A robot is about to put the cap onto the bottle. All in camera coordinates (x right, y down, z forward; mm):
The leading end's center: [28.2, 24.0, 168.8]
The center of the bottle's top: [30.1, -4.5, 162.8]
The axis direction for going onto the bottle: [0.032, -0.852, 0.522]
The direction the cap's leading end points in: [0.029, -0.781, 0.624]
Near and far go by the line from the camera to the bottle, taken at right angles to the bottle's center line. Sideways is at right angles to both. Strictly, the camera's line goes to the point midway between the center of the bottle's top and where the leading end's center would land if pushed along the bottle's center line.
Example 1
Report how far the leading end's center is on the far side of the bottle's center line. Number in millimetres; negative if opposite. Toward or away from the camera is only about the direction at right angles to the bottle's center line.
19.4

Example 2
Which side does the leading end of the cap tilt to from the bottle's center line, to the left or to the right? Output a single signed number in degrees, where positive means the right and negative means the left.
-1

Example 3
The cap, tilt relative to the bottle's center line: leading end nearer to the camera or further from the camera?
Further

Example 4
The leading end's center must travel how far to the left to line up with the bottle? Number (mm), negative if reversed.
-4.7
